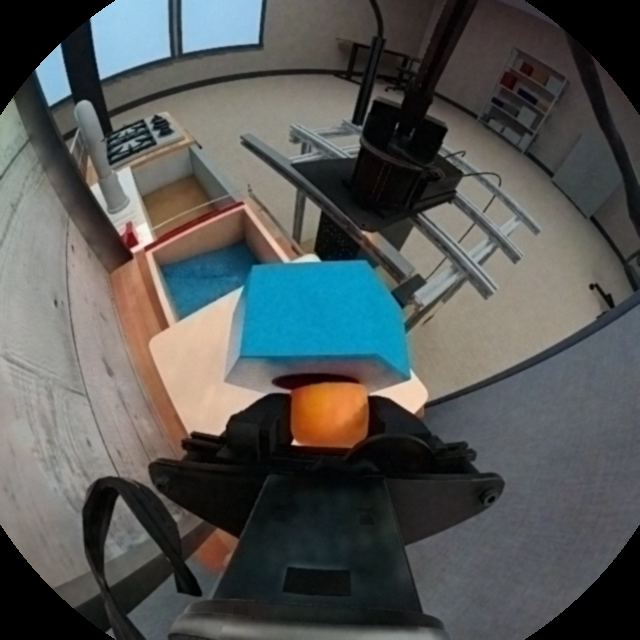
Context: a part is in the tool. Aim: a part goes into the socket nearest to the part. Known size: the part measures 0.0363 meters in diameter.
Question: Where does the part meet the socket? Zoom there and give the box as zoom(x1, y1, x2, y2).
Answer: zoom(260, 310, 430, 480)
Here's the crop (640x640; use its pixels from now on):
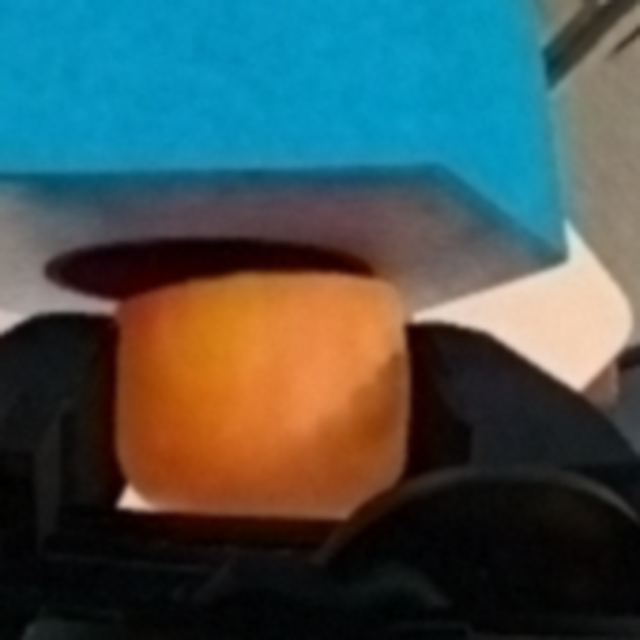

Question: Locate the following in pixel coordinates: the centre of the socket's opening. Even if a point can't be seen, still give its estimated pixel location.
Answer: (207, 279)

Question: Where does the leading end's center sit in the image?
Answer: (255, 294)

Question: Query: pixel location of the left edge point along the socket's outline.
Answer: (60, 277)

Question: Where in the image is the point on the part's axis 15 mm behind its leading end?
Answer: (263, 412)

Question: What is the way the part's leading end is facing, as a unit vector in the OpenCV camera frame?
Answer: [-0.06, -0.89, 0.44]

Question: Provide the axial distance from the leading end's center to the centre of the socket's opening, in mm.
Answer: 2

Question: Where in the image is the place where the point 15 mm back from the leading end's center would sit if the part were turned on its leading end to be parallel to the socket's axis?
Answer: (256, 412)

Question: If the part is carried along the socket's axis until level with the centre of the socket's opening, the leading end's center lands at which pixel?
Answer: (255, 282)

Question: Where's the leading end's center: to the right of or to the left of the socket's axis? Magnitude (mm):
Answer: 6 mm right

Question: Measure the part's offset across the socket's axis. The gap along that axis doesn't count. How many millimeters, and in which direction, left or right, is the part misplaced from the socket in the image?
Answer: 6 mm, right

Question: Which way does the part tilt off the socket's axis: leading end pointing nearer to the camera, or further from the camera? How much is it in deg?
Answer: 1° nearer
